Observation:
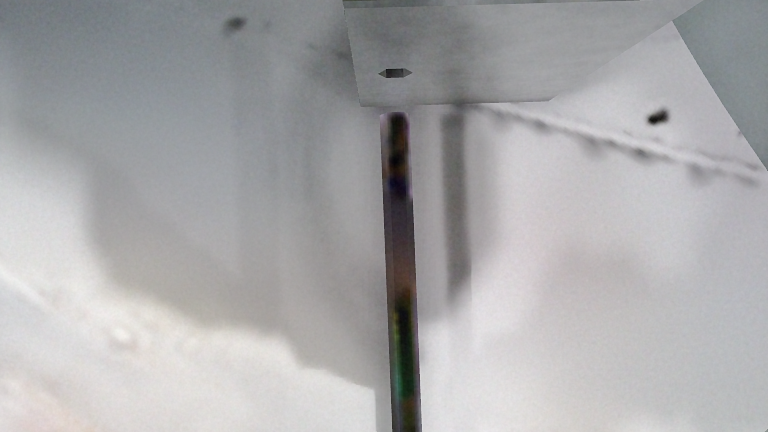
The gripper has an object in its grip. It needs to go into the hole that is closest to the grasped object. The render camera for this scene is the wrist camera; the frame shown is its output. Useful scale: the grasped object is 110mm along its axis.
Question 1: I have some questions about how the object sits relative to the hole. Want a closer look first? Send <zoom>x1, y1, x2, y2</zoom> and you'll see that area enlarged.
<zoom>250, 50, 490, 290</zoom>
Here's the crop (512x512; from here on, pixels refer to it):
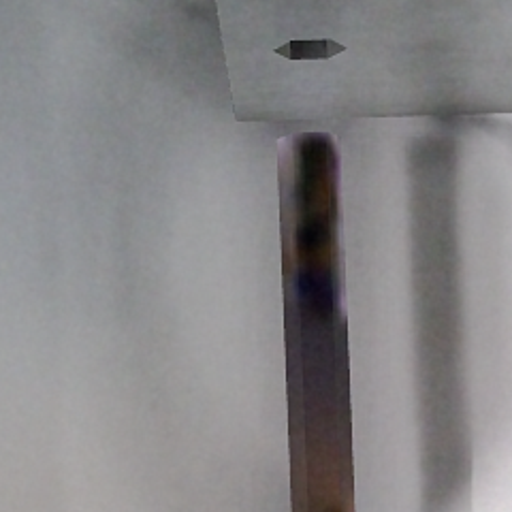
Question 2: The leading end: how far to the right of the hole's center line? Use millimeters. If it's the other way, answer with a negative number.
-0.4
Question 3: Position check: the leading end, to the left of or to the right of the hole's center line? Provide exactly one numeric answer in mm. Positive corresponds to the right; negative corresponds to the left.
-0.4
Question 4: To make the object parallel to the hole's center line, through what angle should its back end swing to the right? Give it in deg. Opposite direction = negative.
0
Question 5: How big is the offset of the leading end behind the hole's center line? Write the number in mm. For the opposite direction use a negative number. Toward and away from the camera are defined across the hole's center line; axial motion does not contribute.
3.2
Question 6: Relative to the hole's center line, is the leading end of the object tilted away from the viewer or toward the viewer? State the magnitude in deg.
0°
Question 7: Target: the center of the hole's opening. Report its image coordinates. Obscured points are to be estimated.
x=310, y=49
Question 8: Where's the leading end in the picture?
x=308, y=137
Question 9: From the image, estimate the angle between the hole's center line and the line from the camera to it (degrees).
74°
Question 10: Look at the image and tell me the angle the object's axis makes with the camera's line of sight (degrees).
78°
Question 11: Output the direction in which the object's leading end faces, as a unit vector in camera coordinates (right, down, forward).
[-0.04, -1.00, 0.00]
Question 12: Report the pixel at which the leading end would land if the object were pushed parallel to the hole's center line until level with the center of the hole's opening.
x=305, y=60
